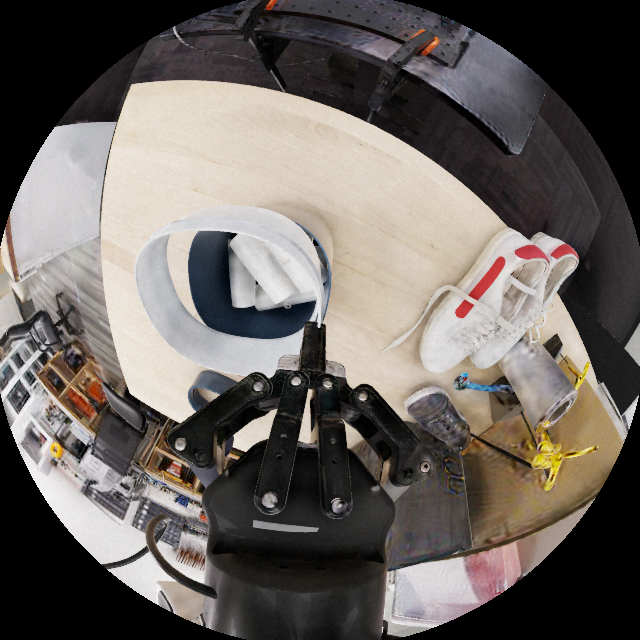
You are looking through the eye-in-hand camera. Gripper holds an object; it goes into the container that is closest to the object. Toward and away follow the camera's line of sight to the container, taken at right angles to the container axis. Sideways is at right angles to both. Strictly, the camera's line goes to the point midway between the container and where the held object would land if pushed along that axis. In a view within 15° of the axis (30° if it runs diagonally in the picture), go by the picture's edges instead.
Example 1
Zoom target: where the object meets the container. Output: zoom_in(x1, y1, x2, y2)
zoom_in(50, 100, 400, 450)
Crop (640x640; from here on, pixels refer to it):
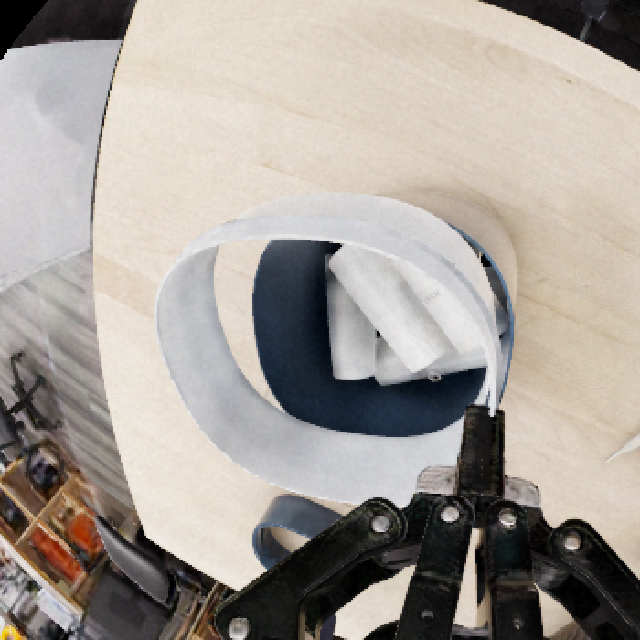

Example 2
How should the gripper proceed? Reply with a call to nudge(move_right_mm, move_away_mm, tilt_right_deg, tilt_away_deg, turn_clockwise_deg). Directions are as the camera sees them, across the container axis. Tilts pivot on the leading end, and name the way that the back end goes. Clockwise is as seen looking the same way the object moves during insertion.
nudge(12.1, 7.3, -10, -7, 0)
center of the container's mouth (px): x=370, y=348
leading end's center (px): x=344, y=337
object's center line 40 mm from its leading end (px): x=311, y=405
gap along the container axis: 19 mm
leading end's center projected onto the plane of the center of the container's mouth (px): x=359, y=321
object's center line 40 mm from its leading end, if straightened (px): x=300, y=386
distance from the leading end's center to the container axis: 14 mm
